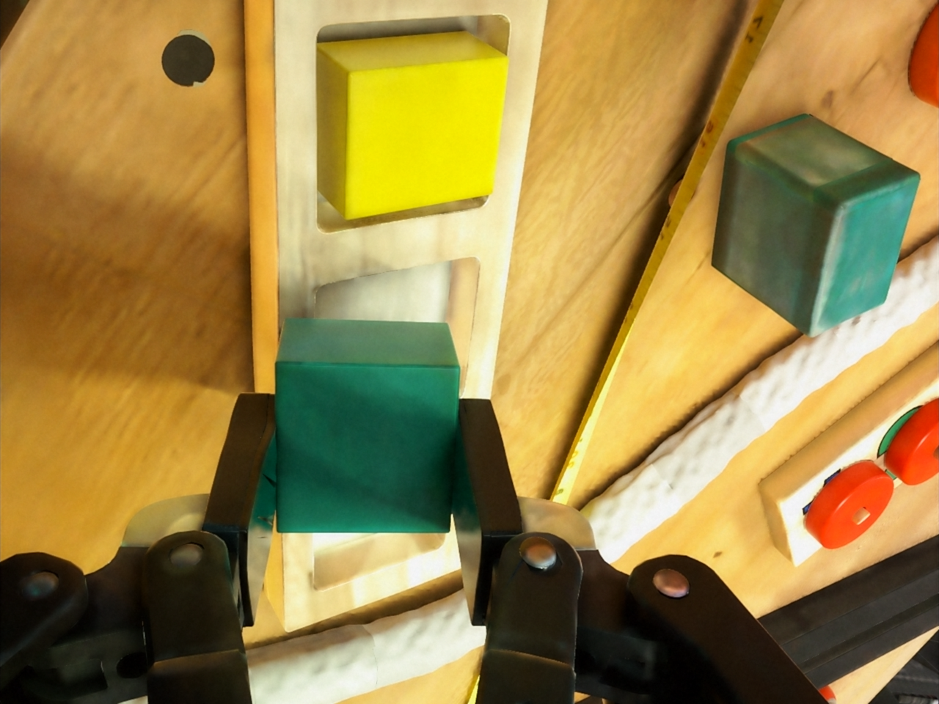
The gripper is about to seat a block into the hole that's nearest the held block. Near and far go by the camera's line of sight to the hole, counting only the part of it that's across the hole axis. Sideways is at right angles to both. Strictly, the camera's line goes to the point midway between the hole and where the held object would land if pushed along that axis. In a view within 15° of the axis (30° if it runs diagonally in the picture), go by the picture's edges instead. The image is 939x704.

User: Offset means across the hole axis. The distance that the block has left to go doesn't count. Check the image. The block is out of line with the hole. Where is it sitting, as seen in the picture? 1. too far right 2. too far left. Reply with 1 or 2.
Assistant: 2

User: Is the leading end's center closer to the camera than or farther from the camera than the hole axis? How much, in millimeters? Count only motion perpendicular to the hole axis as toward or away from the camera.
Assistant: Closer, 7 mm

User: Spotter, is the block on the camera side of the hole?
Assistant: Yes

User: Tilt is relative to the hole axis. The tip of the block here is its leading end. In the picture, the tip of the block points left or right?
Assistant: right

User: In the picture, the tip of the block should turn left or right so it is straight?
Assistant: left

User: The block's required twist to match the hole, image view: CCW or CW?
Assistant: CCW

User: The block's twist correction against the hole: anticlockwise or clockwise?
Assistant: The twist correction is anticlockwise.

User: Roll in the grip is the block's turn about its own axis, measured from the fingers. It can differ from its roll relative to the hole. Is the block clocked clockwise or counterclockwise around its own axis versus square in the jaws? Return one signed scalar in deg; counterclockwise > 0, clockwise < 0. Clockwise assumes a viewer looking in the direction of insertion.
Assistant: 0

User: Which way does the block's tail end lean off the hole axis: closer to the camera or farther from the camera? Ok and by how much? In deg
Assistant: Closer, 26 deg

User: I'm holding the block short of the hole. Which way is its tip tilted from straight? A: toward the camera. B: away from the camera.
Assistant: B
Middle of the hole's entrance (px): (396, 347)
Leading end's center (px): (365, 398)
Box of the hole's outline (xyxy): [312, 254, 482, 439]
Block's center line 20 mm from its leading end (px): (366, 443)
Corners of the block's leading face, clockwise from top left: (283, 316), (449, 321), (440, 474), (284, 473)
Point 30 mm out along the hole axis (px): (463, 430)
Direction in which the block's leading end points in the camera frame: [-0.11, -0.36, 0.93]
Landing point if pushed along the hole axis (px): (339, 362)
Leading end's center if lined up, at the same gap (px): (424, 382)
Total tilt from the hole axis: 28 deg
